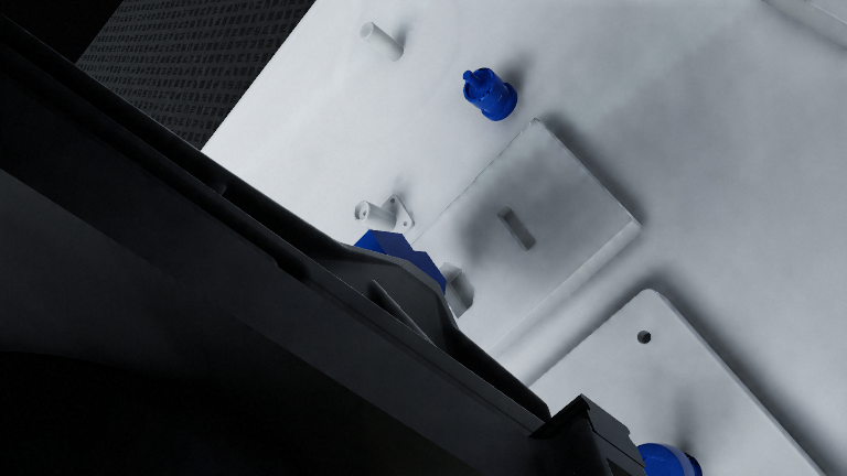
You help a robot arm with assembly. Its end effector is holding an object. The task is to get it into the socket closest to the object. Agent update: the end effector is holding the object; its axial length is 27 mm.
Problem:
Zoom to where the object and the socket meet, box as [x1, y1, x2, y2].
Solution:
[370, 240, 490, 360]
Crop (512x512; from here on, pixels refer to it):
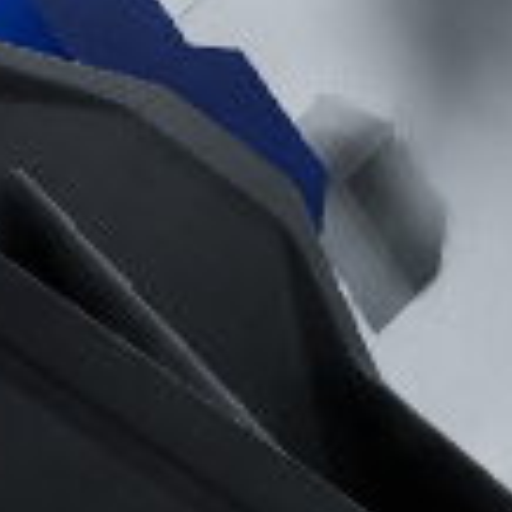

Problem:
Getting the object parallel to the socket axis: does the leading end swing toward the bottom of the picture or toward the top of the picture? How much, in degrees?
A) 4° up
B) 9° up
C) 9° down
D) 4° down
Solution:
C

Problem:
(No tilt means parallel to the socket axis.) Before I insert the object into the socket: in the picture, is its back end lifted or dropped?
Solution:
Dropped

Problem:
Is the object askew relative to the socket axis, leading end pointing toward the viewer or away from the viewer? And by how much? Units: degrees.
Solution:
away, 12°

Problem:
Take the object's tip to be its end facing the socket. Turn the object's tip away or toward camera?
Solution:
toward

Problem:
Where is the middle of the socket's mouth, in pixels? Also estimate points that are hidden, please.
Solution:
(363, 195)

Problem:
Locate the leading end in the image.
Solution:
(243, 148)

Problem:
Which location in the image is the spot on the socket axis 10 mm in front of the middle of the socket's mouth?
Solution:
(283, 165)

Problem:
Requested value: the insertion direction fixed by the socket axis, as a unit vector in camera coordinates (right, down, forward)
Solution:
[0.61, 0.27, 0.74]

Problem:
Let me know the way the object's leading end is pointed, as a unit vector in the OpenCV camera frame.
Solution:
[0.51, 0.06, 0.86]

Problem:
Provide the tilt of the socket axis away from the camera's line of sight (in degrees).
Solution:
38°

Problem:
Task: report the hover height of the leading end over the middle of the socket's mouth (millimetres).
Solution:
14.6 mm

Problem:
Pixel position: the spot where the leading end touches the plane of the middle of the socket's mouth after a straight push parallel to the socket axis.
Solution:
(363, 193)
